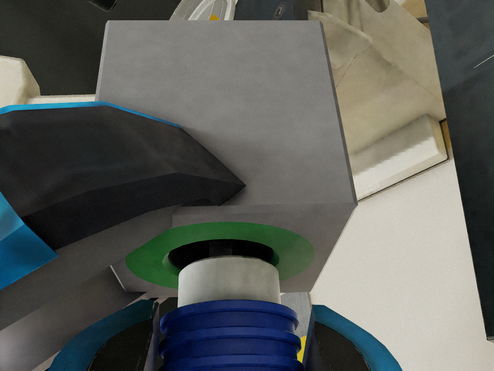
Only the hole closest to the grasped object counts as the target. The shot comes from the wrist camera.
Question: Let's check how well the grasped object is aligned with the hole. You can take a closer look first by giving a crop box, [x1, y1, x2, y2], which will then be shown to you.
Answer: [120, 151, 340, 371]
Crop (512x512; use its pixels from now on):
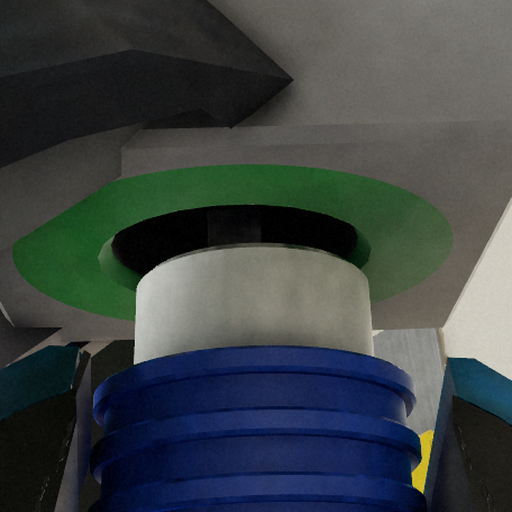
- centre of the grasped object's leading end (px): (253, 284)
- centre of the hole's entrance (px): (234, 258)
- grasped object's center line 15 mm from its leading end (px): (255, 393)
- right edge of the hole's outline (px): (363, 251)
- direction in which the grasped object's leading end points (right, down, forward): [-0.04, -0.86, 0.52]
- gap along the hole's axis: 0.001 m
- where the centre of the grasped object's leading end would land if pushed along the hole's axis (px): (252, 276)
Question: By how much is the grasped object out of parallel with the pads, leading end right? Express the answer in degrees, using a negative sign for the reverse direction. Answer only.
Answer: -1
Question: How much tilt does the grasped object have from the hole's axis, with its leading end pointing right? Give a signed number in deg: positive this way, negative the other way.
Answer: 1
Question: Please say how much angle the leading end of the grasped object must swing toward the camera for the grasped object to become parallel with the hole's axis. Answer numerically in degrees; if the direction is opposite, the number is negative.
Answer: 1
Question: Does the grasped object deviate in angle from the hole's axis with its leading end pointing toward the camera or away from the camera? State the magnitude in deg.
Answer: 1° away
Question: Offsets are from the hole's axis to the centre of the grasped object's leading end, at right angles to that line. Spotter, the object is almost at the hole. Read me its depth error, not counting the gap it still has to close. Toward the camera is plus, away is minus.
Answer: -7 mm
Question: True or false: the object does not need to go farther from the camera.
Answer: True
